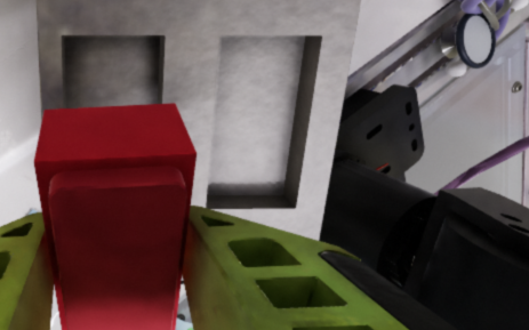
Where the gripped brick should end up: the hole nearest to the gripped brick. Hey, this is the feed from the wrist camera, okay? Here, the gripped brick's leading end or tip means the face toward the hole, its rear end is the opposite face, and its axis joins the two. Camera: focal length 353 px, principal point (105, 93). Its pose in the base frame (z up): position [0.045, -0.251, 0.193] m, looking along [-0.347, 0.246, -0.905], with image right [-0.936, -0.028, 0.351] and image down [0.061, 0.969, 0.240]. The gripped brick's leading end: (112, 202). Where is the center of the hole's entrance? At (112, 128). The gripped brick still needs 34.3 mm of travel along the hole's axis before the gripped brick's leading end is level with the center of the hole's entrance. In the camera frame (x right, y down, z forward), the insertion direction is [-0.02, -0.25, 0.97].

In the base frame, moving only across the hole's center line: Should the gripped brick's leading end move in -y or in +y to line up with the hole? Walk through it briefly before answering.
Move right ≈ 2.0 mm, along [-0.94, -0.11, 0.33]
Move away from the camera ≈ -9.8 mm, along [-0.11, 0.99, 0.04]
y: 2.0 × -0.11 + -9.8 × 0.99 = -9.9 mm
Final answer: -y

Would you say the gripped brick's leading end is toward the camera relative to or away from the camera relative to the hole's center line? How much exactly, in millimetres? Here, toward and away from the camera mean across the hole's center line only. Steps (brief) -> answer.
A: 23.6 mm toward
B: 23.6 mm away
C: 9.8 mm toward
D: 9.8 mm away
Leading end at (112, 202), hole at (112, 128)
Gap along the axis ≈ 34.3 mm
Pushed straight in, it lands at (109, 152)
Its miss has a component of 24.3 px away from the camera
Scale that way ≈ 2.49 px/mm
Offset = 24.3 / 2.49 = 9.8 mm
Final answer: D

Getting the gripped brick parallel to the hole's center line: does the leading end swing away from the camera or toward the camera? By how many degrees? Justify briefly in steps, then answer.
Leading end at (112, 202)
20 mm back along its center line: (118, 266)
If it were straight, that would be at (115, 249)
The difference has a component of 18.9 px away from the camera
At about 3.66 px/mm, that's 18.9 / 3.66 = 5.2 mm
Its rear end leans asin(5.2 / 20) = 15° that way, so its leading end points toward the camera
Final answer: away, 15°

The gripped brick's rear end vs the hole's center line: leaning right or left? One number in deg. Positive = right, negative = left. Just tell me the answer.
0

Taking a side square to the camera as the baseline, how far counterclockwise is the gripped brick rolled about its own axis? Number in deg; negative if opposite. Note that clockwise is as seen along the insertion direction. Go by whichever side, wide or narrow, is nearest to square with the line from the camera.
-2

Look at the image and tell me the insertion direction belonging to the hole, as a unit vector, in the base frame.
[-0.34, 0.00, -0.94]

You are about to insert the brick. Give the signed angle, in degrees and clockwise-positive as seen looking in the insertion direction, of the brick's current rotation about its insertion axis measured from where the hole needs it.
-2°

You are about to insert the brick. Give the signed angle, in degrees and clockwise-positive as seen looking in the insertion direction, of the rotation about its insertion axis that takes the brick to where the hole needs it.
+2°

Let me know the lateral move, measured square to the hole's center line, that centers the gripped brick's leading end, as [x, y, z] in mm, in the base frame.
[-0.9, -9.9, 0.3]

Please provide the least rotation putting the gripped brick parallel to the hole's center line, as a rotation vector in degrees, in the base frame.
[14, 2, -5]

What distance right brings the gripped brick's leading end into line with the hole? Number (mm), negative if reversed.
+2.0

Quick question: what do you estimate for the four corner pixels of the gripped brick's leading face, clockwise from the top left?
(43, 109), (175, 102), (162, 269), (66, 275)

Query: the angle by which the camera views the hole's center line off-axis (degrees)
20°

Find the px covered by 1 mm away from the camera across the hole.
2.5

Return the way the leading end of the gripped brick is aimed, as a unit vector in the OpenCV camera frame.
[-0.05, -0.49, 0.87]
